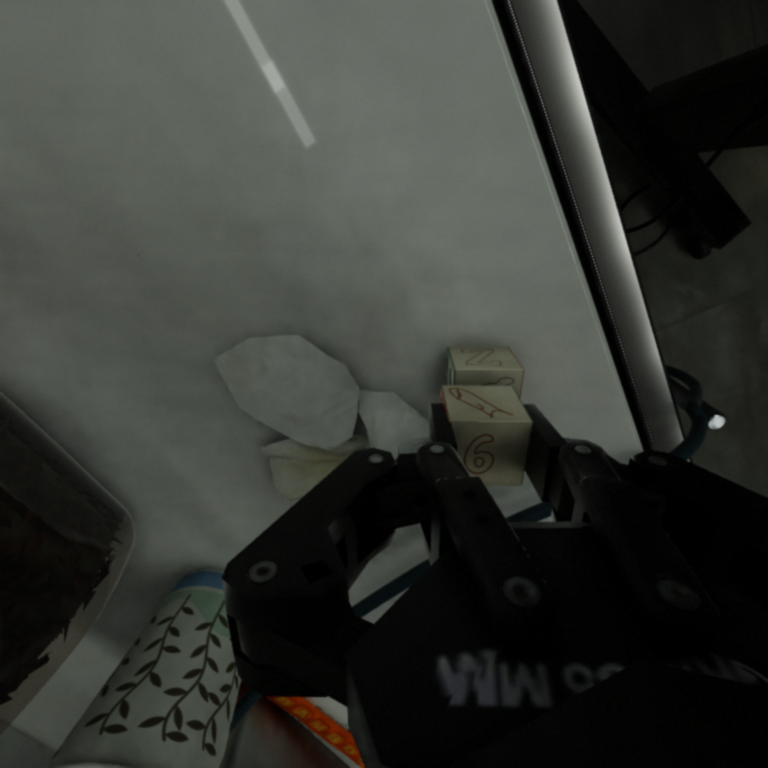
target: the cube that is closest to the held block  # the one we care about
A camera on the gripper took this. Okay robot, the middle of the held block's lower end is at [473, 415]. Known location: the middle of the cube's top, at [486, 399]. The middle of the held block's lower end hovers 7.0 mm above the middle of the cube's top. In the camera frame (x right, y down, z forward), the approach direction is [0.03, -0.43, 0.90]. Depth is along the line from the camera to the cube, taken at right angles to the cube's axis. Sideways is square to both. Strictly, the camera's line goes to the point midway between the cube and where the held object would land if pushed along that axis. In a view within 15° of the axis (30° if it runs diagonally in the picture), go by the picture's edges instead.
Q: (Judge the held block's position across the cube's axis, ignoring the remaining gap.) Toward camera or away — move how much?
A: 1 mm toward the camera.
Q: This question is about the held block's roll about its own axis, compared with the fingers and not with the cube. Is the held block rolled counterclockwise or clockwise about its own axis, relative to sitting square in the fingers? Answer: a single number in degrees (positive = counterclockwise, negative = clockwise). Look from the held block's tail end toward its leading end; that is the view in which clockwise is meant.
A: 0
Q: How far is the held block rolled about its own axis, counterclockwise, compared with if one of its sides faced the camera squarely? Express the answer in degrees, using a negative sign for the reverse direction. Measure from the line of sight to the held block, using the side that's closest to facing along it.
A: -20
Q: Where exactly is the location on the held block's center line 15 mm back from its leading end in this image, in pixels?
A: [479, 433]
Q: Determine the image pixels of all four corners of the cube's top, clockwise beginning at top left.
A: [454, 369], [525, 369], [516, 427], [450, 427]
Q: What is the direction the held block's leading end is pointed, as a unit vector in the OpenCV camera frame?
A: [0.03, -0.44, 0.90]
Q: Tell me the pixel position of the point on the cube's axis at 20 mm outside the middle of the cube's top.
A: [495, 422]
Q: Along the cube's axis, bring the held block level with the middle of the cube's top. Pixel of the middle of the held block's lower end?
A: [471, 407]
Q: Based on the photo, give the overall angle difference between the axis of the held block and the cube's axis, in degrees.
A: 0
